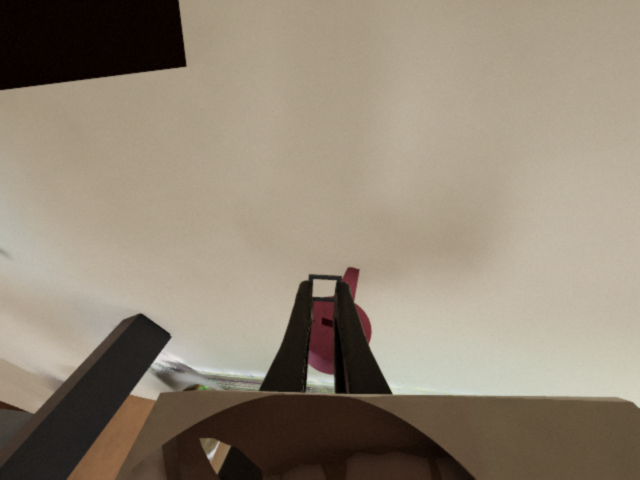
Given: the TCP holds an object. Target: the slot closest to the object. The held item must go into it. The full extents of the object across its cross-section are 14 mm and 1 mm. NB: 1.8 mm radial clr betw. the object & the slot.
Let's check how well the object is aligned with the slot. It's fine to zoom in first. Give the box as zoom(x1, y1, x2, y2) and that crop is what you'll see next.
zoom(250, 230, 420, 400)
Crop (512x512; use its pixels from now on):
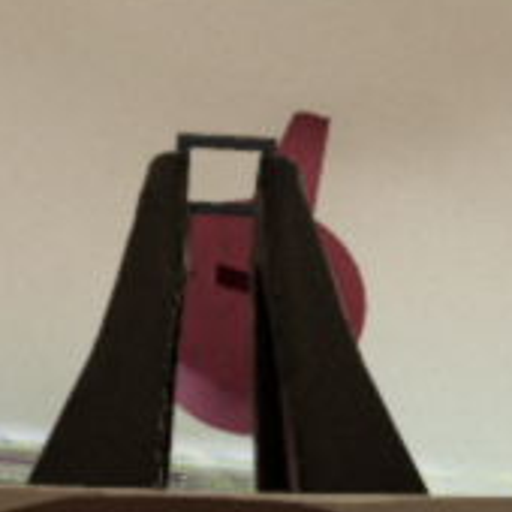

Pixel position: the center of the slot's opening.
(256, 286)

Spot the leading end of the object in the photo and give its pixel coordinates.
(219, 212)

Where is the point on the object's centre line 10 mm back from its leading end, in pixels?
(223, 175)

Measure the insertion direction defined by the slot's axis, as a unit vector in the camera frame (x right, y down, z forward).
[-0.06, 0.77, 0.64]

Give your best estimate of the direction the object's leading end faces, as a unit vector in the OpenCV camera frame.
[-0.05, 0.70, 0.71]

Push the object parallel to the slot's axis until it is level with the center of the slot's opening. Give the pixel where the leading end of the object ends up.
(207, 332)

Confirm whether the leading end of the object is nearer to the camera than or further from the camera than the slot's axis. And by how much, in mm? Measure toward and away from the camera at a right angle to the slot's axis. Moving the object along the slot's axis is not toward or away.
11.2 mm nearer

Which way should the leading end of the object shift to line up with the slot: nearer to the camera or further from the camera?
Further

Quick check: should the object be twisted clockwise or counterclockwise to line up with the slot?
clockwise

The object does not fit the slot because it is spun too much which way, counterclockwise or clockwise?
counterclockwise

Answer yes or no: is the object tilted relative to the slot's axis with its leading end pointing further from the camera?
Yes
